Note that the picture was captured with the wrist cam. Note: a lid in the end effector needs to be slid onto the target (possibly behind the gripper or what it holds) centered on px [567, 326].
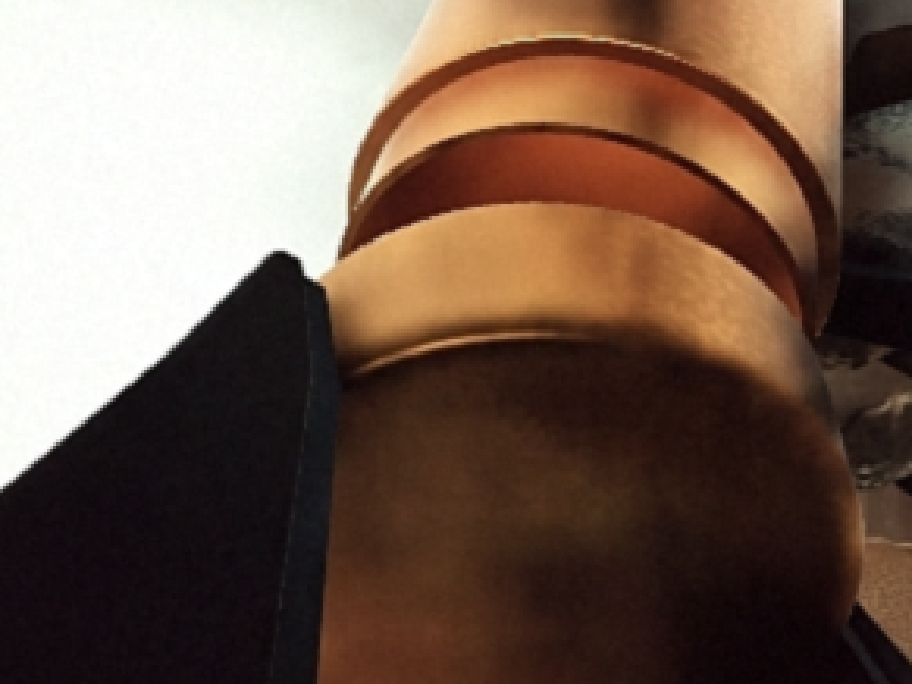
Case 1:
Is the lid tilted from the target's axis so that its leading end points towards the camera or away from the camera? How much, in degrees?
away, 5.6°

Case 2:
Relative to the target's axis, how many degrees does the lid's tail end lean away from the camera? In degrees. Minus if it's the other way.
-5.6

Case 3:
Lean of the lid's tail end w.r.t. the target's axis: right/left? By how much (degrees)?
right, 10.0°

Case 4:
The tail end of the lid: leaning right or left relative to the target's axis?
right

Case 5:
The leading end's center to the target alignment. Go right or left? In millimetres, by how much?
right, 0.1 mm

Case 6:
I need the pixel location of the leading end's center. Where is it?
[536, 445]

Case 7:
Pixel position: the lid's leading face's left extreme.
[244, 405]

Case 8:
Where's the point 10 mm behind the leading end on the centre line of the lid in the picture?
[538, 581]

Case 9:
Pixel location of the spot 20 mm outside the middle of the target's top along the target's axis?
[505, 583]

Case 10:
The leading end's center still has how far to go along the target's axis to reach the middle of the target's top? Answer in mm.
10.0 mm

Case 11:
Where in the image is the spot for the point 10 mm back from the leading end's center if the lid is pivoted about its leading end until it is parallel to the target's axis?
[501, 587]

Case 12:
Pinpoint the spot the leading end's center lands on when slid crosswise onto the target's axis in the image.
[539, 442]
